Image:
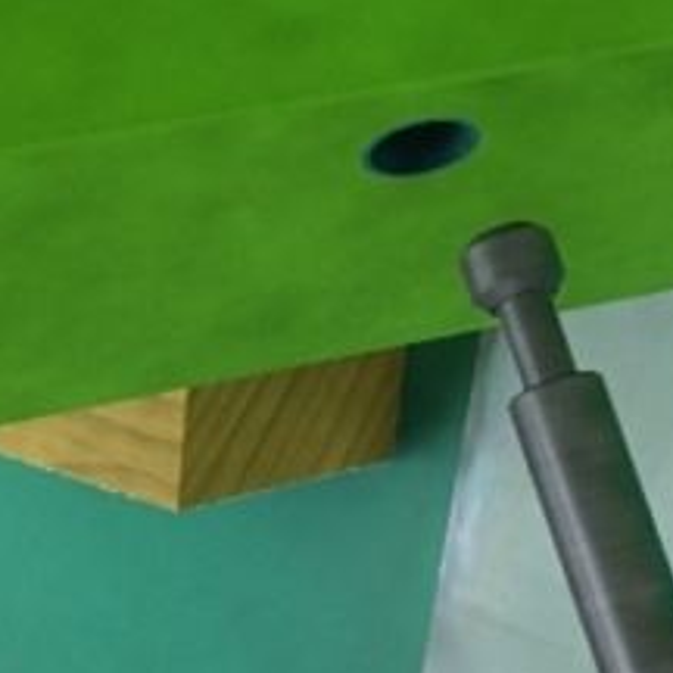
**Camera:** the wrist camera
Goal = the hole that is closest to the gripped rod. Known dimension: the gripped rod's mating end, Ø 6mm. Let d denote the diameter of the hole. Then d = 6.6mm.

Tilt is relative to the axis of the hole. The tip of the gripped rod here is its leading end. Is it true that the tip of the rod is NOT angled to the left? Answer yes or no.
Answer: no

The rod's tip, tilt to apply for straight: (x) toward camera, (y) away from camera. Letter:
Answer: y

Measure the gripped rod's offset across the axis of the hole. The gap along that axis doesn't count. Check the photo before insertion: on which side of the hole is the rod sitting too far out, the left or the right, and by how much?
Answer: The right, 3.3 mm

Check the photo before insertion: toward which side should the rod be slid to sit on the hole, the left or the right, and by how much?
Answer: The left, 3.3 mm

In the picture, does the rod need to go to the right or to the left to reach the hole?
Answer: It needs to go to the left.
